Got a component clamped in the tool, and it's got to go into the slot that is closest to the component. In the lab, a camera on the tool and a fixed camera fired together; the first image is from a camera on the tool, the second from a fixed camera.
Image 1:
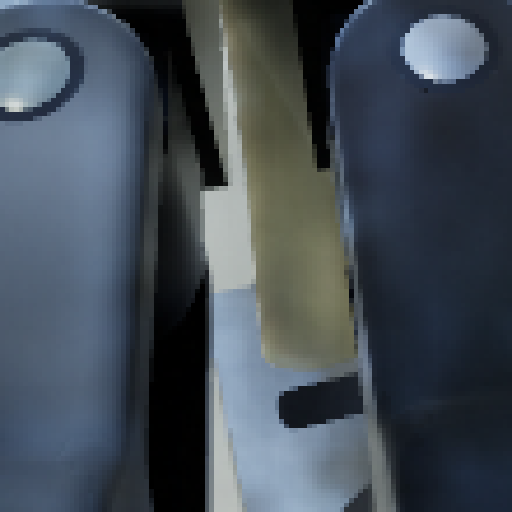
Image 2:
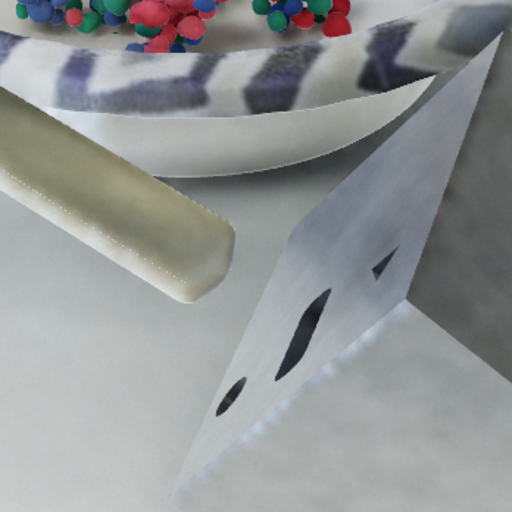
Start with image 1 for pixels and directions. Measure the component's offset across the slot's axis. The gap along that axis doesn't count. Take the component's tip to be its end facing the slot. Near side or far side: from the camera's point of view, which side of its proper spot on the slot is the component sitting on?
Near side
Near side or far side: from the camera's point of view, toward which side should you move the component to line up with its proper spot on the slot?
Far side
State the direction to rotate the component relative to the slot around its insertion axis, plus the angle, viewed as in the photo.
counterclockwise, 11°
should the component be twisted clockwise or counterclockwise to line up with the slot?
counterclockwise
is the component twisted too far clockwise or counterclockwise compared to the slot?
clockwise
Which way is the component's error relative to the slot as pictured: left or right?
Left
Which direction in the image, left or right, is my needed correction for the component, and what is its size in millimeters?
Right, 2.1 mm
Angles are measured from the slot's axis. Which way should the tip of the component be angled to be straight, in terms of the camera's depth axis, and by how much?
Away from the camera, 9°
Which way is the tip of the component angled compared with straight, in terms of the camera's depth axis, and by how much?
Toward the camera, 9°
